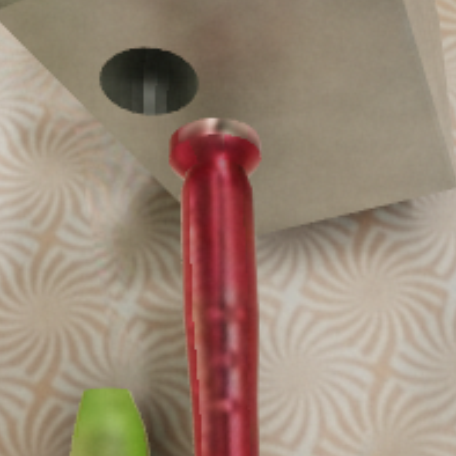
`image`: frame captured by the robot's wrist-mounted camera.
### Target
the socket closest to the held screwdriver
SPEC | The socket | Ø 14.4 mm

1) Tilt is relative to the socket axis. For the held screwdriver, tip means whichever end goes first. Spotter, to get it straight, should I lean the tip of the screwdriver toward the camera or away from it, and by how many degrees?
Away from the camera, 3°
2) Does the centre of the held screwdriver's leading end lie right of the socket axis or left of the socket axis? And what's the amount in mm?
9.6 mm right
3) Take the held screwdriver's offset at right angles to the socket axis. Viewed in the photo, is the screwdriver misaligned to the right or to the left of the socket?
Right
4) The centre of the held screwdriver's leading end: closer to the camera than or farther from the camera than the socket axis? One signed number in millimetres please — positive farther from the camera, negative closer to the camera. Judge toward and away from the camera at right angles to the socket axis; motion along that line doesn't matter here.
1.6
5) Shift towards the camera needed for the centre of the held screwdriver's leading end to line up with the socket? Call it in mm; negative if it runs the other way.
1.6
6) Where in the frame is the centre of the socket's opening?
[149, 83]
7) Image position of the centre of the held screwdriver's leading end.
[214, 139]
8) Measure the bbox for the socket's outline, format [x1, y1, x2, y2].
[99, 47, 198, 115]
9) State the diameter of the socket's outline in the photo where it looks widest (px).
99
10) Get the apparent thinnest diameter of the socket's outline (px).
67
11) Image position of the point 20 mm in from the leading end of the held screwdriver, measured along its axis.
[219, 265]
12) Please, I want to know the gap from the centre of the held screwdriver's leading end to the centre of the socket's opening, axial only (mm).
8.1
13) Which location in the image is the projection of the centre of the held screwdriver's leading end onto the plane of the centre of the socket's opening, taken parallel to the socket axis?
[213, 92]
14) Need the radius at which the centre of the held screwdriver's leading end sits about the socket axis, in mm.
9.7
